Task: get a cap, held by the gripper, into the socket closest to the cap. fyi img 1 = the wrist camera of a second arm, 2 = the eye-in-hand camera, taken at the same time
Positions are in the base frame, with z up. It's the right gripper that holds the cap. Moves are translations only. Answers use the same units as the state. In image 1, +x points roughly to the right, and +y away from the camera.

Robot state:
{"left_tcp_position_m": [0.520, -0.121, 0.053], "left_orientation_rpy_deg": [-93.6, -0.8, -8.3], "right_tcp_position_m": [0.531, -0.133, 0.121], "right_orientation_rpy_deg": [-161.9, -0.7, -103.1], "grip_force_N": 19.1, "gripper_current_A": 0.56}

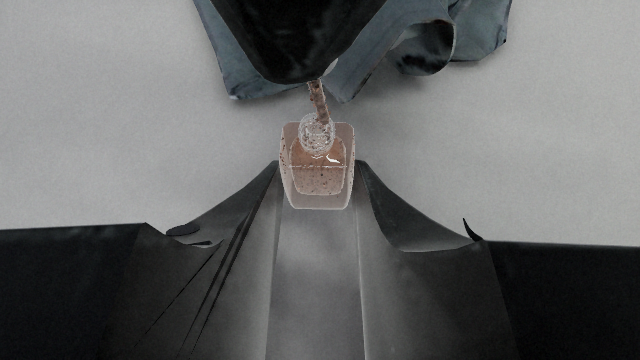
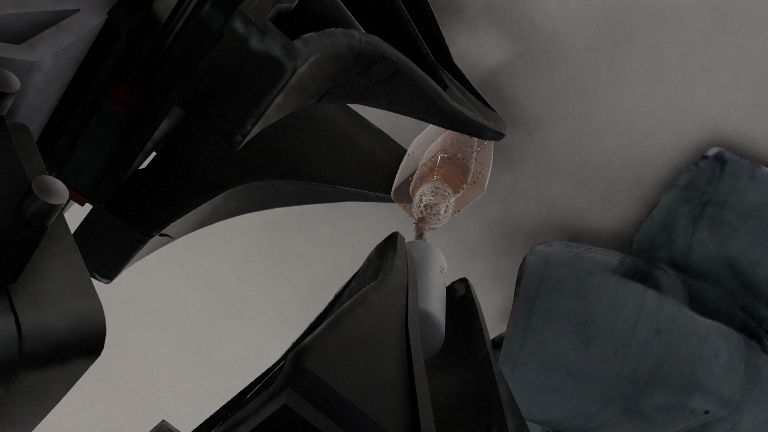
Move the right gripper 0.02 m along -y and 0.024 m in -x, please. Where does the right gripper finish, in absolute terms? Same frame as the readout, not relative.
[0.507, -0.153, 0.121]
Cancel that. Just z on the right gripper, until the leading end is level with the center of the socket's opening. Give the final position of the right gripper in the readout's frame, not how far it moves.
[0.531, -0.133, 0.118]
